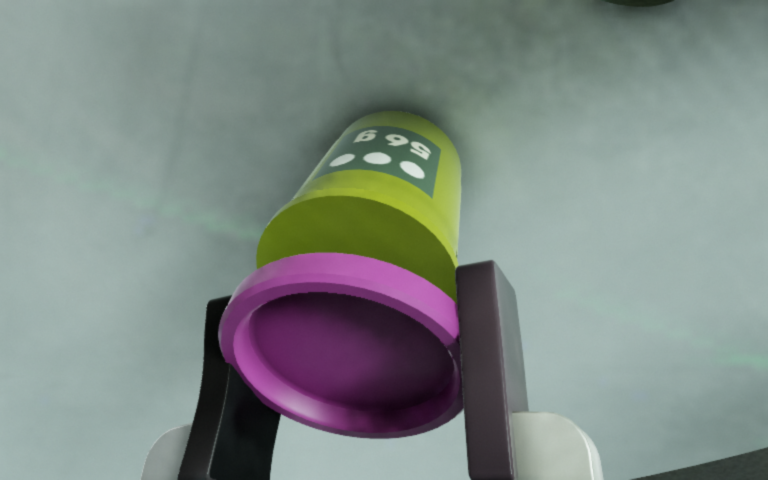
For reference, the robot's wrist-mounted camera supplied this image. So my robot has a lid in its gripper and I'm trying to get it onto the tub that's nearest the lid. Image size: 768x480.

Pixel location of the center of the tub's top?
(355, 282)
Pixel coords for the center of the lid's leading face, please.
(352, 344)
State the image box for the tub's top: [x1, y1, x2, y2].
[256, 195, 459, 351]
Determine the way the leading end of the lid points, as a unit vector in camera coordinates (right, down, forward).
[0.16, -0.67, 0.73]
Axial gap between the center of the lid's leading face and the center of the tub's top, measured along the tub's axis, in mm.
19.9 mm
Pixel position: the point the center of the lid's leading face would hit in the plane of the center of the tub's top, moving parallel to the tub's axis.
(371, 278)
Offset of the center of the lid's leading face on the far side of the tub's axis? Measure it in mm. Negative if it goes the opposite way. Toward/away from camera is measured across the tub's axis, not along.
-2.6
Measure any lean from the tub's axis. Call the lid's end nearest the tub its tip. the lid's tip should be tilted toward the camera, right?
no
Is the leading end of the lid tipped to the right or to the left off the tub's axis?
Left
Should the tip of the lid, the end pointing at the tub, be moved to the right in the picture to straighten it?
Yes
